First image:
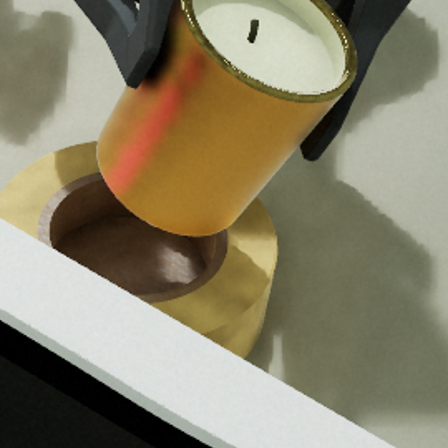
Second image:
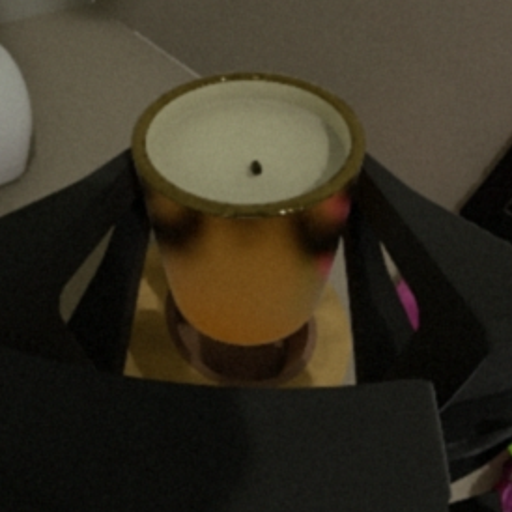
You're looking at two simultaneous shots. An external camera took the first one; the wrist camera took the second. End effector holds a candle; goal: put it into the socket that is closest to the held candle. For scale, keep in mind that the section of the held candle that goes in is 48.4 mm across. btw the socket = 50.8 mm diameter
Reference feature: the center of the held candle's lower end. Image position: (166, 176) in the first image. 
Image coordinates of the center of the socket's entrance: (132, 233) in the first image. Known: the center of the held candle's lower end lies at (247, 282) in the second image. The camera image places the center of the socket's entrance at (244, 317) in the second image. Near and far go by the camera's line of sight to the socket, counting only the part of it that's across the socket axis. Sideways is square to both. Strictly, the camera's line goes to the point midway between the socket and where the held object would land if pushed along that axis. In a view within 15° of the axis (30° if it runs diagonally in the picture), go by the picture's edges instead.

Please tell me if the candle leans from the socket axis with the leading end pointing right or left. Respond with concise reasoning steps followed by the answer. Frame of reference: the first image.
Leading end at (166, 176)
50 mm back along its center line: (248, 59)
If it were straight, that would be at (186, 41)
The difference has a component of 64.6 px right
At about 3.73 px/mm, that's 64.6 / 3.73 = 17.3 mm
Its tail end leans asin(17.3 / 50) = 20° that way, so its leading end points left
=> left
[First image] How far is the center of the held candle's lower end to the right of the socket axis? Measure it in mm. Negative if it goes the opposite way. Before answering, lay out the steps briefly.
Leading end at (166, 176), socket at (132, 233)
Gap along the axis ≈ 24.5 mm
Pushed straight in, it lands at (158, 236)
Its miss has a component of 26.1 px right
Scale that way ≈ 3.31 px/mm
Offset = 26.1 / 3.31 = 7.9 mm
=> 7.9
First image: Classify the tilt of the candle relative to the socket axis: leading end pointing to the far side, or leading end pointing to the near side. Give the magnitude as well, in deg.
1 deg to the far side
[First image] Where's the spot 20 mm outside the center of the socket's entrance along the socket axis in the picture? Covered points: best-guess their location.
(138, 185)
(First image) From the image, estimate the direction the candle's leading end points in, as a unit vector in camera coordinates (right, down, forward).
[-0.34, 0.57, 0.75]
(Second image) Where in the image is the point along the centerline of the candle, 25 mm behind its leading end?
(248, 234)
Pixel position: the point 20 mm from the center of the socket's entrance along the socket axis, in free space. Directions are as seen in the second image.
(265, 292)
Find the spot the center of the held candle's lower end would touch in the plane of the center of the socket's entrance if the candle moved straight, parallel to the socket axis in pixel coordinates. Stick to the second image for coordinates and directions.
(223, 314)
